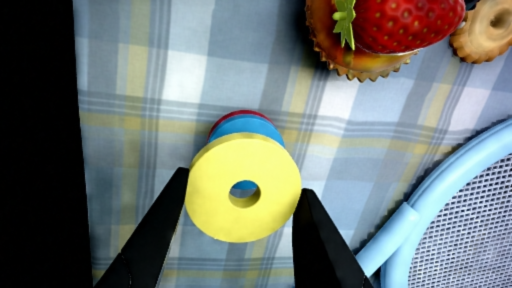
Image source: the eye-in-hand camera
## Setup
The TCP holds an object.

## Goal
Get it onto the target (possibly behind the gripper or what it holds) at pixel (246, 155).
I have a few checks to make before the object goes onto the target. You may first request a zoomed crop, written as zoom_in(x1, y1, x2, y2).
zoom_in(130, 20, 370, 260)
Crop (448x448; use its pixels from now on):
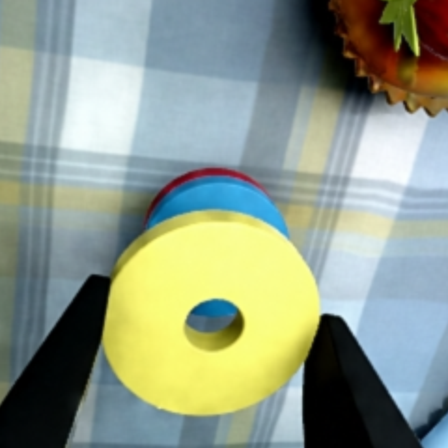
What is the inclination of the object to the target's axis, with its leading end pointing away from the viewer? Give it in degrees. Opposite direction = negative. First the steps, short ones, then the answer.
If it were straight, the object would be seen about 31° from end-on
It's seen about 30° from end-on
Its back end leans 31 - 30 = 1° toward the viewer, so its leading end points away from the viewer
Answer: 1
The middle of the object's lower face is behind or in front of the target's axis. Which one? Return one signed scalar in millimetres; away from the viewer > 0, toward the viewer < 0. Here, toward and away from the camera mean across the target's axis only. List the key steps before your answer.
Leading end at [209, 307], target at [217, 253]
Gap along the axis ≈ 44.0 mm
Pushed straight on, it lands at [195, 228]
Its miss has a component of 29.1 px toward the viewer
Scale that way ≈ 3.12 px/mm
Offset = 29.1 / 3.12 = 9.3 mm
Answer: -9.3
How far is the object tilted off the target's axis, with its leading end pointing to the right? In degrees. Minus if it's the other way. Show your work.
Leading end at [209, 307]
10 mm back along its center line: [215, 332]
If it were straight, that would be at [214, 333]
The difference has a component of 1.9 px to the right
At about 5.15 px/mm, that's 1.9 / 5.15 = 0.4 mm
Its back end leans asin(0.4 / 10) = 2° that way, so its leading end points to the left
Answer: -2
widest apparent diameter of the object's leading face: 208 px
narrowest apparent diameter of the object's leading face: 182 px
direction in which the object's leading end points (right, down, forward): [-0.17, -0.35, 0.92]
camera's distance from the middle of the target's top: 15.6 cm
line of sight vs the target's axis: 26°
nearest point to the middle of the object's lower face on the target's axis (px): [239, 338]
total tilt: 3°
